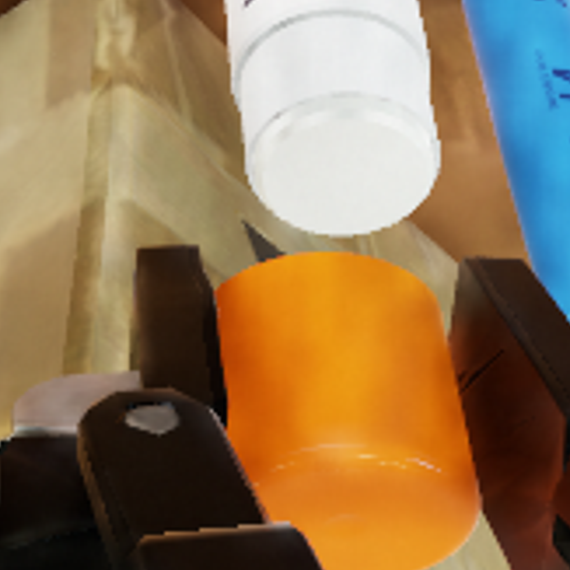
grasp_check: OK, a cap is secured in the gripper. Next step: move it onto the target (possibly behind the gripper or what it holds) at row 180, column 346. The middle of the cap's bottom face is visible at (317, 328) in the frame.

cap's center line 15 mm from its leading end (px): (329, 441)
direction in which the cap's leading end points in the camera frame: [0.01, -0.73, 0.68]
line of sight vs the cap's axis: 53.0°
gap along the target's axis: 28.2 mm
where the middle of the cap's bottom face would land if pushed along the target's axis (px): (299, 155)
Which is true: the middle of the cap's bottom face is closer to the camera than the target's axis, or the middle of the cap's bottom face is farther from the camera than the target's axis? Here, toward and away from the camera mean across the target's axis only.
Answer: closer
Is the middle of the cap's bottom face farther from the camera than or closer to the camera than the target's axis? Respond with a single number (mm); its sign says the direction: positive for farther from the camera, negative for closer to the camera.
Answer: -5.2
